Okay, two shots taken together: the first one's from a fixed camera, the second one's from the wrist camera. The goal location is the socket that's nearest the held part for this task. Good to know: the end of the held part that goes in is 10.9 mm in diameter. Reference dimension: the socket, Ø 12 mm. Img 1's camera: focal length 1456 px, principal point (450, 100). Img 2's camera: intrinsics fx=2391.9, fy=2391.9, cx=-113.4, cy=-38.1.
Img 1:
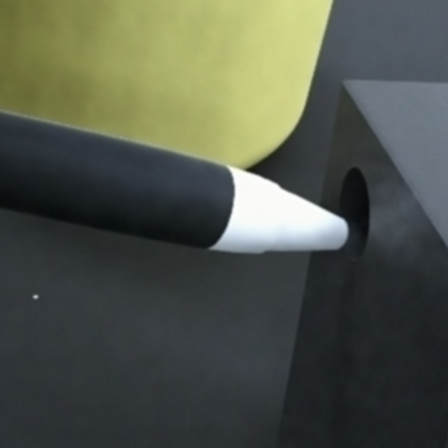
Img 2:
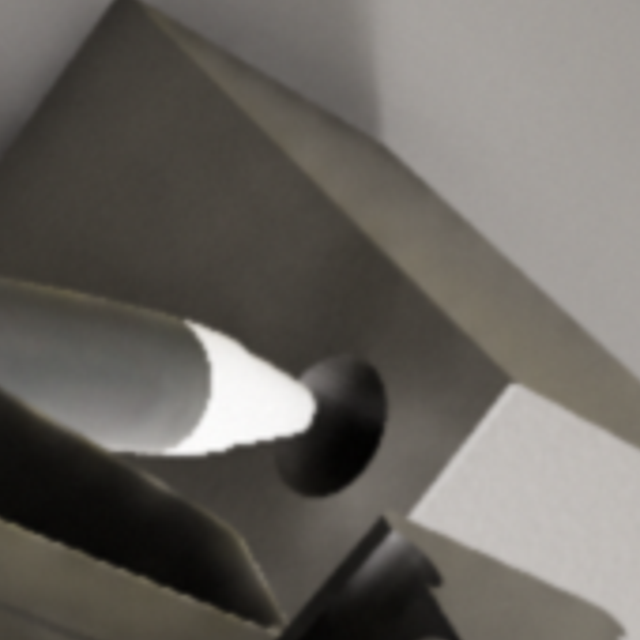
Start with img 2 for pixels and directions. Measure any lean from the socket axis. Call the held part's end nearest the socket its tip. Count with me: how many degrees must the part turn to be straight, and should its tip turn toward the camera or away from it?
14 degrees, toward the camera.
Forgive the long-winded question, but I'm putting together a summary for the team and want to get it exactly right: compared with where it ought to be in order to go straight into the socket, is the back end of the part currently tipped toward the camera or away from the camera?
Toward
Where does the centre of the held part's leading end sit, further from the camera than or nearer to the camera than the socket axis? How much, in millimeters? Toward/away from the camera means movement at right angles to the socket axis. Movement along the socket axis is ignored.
2.7 mm further
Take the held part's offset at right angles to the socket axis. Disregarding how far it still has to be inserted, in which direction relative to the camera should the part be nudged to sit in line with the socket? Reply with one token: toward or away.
toward
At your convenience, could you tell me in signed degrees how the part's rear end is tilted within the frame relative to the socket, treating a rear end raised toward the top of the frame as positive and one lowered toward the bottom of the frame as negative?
-10°
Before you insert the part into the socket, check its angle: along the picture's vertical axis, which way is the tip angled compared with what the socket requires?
Up
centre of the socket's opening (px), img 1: (354, 214)
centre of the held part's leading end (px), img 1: (340, 234)
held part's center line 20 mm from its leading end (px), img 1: (201, 203)
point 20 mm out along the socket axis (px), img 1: (199, 214)
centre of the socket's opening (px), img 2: (329, 425)
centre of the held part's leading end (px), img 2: (295, 408)
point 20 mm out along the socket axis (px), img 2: (152, 337)
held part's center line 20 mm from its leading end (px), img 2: (143, 381)
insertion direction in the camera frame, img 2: [0.76, 0.43, 0.48]
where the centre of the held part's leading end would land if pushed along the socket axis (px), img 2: (308, 414)
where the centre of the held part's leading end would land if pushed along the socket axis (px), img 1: (352, 234)
